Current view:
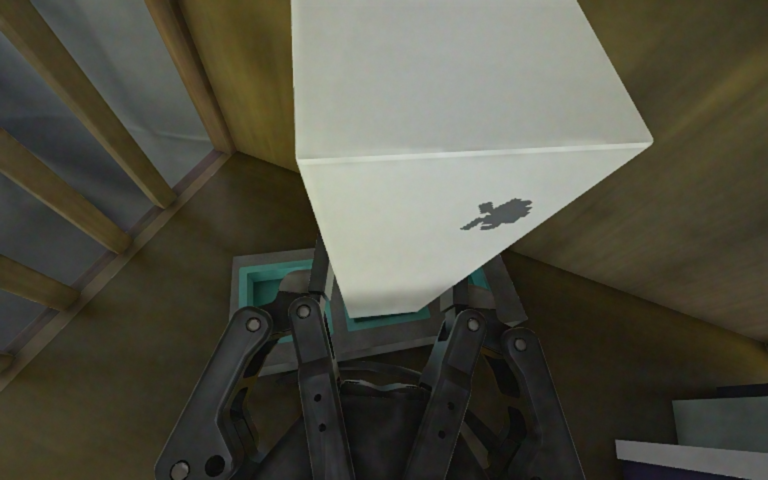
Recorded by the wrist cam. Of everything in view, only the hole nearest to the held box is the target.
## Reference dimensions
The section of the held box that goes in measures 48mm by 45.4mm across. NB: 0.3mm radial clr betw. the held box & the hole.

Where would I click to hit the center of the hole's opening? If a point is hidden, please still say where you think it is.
(381, 286)
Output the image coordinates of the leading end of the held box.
(379, 282)
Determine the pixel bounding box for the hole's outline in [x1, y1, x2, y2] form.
[344, 253, 421, 323]
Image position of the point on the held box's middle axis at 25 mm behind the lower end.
(382, 273)
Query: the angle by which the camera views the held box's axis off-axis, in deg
13.2
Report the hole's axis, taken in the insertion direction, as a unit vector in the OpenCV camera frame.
[-0.12, 0.51, 0.85]
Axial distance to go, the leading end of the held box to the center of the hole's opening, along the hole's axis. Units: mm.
5 mm
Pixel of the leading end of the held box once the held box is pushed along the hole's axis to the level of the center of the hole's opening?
(379, 284)
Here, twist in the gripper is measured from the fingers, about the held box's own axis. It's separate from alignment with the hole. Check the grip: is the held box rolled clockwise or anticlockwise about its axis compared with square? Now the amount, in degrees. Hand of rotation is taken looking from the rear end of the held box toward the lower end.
10.5° anticlockwise
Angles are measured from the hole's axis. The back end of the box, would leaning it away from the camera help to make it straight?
Yes
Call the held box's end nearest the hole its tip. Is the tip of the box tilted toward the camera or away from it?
away
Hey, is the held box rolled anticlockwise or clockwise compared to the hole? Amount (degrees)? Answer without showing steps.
4.2° clockwise
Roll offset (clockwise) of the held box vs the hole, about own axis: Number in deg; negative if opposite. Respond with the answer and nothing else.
4.2
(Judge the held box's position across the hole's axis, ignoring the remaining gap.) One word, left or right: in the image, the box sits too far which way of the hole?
left
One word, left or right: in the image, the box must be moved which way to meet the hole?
right
